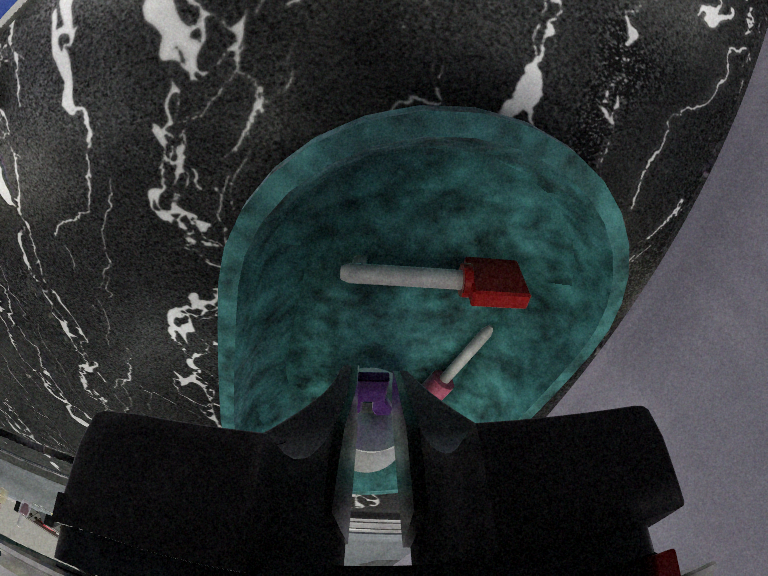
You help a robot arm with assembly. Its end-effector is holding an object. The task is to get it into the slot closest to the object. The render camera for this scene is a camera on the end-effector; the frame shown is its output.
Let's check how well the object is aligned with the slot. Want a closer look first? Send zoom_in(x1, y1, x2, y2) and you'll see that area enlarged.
zoom_in(280, 320, 400, 440)
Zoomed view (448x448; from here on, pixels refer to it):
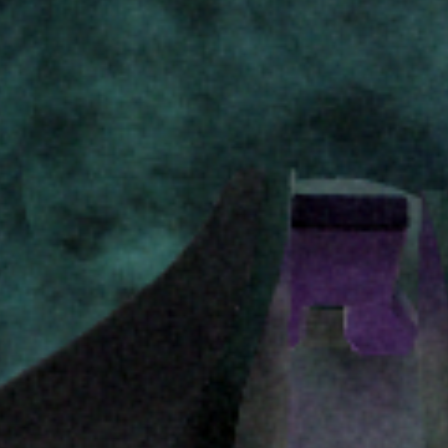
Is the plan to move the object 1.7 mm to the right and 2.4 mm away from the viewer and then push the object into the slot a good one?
Yes. It's already straight, so go ahead.
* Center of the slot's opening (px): (339, 328)
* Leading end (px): (322, 342)
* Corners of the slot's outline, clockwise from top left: (246, 306), (431, 312), (432, 349), (245, 343)
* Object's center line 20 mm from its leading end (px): (331, 277)
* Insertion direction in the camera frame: [-0.09, 0.62, 0.78]
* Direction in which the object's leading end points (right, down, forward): [-0.08, 0.63, 0.77]
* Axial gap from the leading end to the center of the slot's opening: 0.5 mm
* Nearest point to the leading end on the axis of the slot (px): (339, 326)
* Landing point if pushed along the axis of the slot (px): (322, 343)
